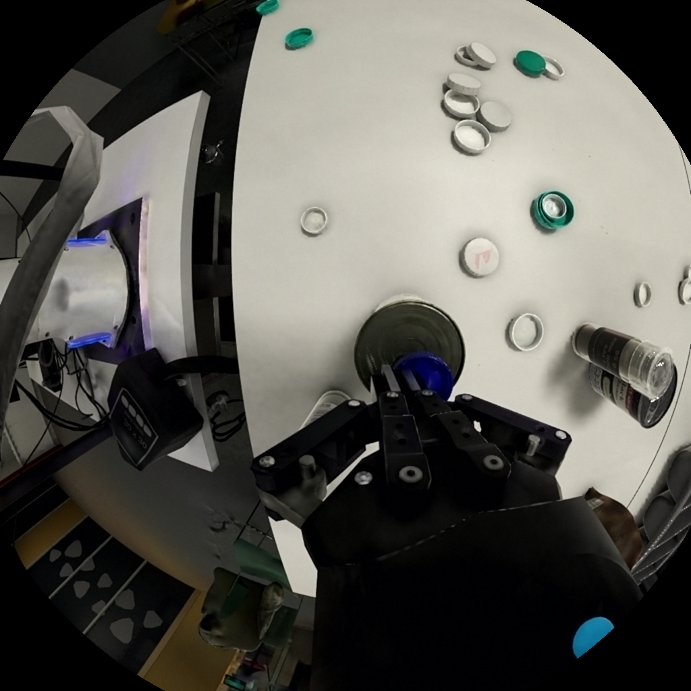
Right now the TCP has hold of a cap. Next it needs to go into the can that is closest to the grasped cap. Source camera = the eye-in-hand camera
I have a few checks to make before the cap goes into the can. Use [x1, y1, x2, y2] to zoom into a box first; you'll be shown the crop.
[310, 260, 530, 480]
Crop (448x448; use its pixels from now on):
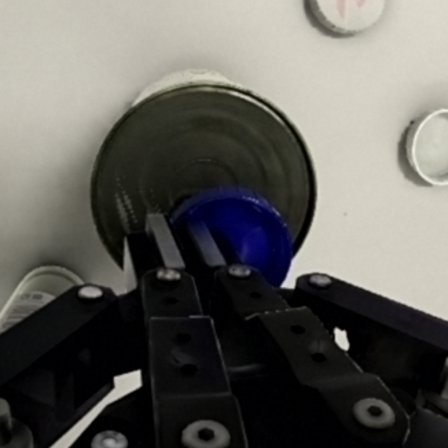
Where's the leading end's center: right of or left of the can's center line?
Right
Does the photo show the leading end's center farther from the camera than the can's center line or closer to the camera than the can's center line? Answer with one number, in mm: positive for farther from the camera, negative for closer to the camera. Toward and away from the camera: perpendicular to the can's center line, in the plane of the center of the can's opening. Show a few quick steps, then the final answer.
Leading end at (224, 242), can at (204, 198)
Gap along the axis ≈ 6.2 mm
Pushed straight in, it lands at (223, 235)
Its miss has a component of 39.7 px farther from the camera
Scale that way ≈ 2.92 px/mm
Offset = 39.7 / 2.92 = 13.6 mm
Answer: 13.6
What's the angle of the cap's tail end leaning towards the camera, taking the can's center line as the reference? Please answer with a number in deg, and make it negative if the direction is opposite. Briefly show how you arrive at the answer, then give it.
If it were straight, the cap would be seen about 21° from end-on
It's seen about 24° from end-on
Its tail end leans 24 - 21 = 3° farther from the camera, so its leading end points closer to the camera
Answer: -3
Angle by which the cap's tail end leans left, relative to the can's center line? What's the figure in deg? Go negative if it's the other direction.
0
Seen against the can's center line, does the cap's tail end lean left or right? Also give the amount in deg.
0 degrees
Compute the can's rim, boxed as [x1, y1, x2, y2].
[92, 85, 314, 300]
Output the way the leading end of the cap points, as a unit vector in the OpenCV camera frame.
[0.18, -0.29, 0.94]
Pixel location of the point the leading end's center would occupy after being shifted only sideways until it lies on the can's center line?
(205, 204)
